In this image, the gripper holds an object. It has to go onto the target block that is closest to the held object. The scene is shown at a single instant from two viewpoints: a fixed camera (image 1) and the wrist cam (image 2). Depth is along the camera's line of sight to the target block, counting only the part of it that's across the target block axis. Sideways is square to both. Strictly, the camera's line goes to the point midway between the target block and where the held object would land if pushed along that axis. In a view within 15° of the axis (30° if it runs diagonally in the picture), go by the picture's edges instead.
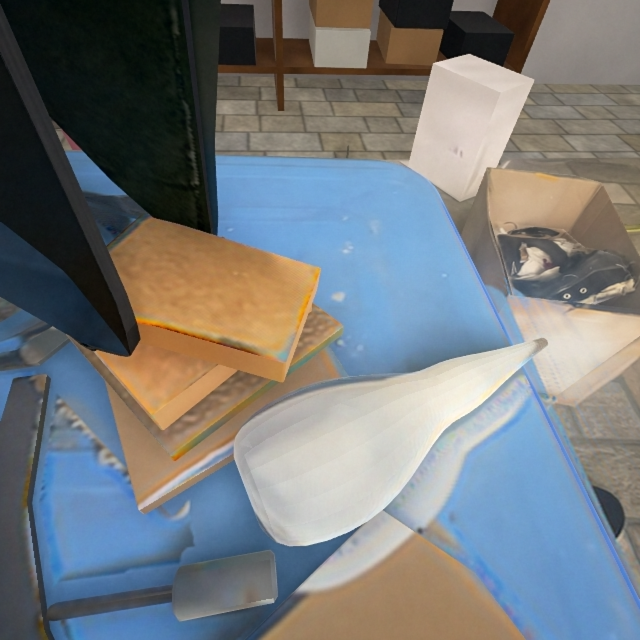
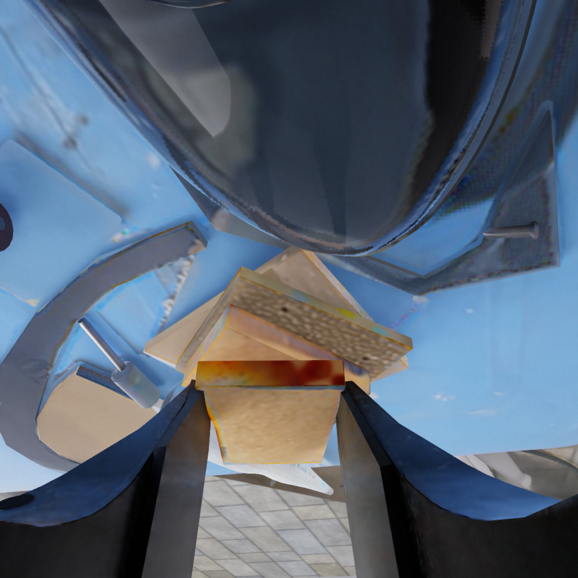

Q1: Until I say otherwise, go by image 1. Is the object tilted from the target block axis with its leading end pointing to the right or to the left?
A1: Left
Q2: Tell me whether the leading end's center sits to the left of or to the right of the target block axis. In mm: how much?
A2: Right, 1 mm
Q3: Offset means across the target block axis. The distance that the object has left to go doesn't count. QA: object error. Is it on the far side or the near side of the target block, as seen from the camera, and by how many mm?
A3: Near side, 3 mm
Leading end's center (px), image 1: (203, 302)
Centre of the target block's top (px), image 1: (203, 309)
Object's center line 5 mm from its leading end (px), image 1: (201, 288)
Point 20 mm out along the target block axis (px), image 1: (187, 255)
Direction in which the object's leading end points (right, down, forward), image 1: [-0.14, 0.67, 0.73]
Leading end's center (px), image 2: (271, 407)
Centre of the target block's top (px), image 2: (278, 388)
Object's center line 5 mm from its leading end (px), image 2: (271, 421)
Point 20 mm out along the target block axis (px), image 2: (273, 446)
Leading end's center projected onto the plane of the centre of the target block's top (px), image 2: (273, 391)
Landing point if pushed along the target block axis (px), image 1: (207, 316)
